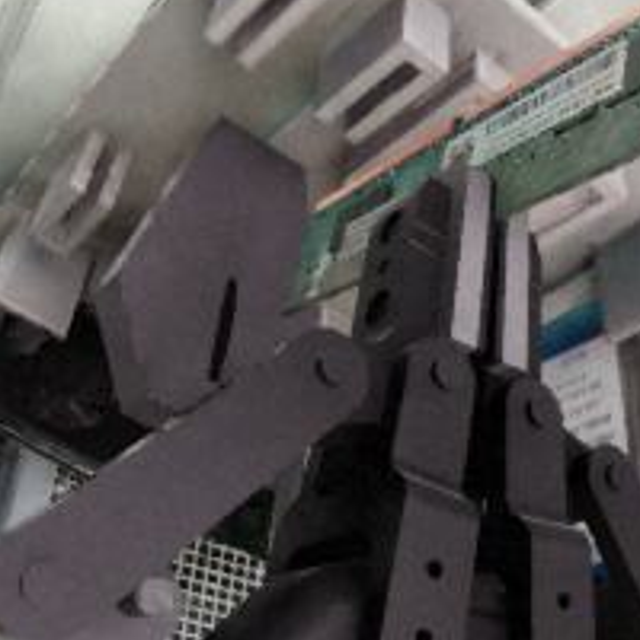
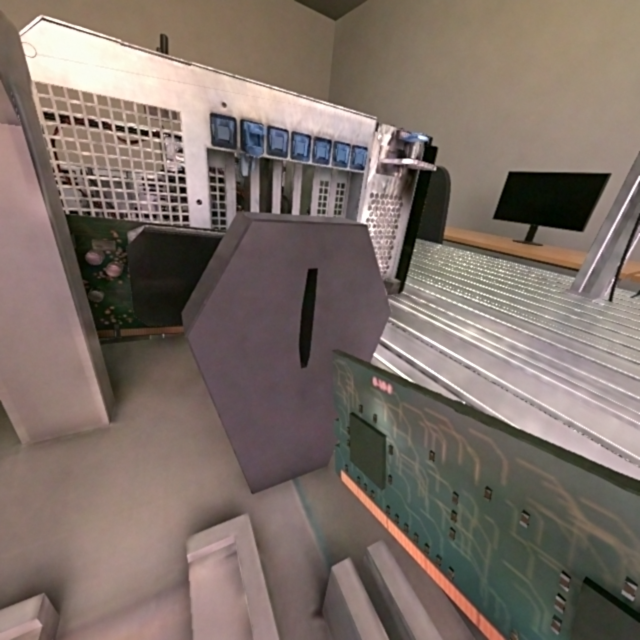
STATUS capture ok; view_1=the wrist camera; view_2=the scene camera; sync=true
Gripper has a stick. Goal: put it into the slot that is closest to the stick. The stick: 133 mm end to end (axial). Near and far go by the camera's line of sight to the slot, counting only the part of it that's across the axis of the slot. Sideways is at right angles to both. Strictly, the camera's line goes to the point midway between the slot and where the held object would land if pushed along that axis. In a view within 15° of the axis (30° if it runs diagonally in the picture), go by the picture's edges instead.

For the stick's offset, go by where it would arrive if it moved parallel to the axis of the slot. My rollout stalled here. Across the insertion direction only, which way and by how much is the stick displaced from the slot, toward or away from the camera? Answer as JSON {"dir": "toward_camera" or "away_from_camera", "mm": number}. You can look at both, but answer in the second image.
{"dir": "away_from_camera", "mm": 6.2}
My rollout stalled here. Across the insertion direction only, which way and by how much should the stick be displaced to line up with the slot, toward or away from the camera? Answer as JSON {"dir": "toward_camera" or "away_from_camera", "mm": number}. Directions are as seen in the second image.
{"dir": "toward_camera", "mm": 6.2}
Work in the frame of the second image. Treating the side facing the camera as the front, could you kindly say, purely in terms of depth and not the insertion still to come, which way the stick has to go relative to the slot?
Toward the front
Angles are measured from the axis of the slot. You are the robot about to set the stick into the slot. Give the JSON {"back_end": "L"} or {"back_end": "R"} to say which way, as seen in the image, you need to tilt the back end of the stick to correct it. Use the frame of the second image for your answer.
{"back_end": "L"}
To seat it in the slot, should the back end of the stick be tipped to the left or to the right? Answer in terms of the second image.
left
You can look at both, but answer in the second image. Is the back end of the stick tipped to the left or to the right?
right
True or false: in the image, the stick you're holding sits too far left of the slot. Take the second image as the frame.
True
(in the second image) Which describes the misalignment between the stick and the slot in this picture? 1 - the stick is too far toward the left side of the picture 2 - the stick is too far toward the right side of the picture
1
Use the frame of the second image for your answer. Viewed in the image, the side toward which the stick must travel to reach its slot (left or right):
Right
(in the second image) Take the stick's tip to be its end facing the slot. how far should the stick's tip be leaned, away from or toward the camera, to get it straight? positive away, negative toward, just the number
-8.9°
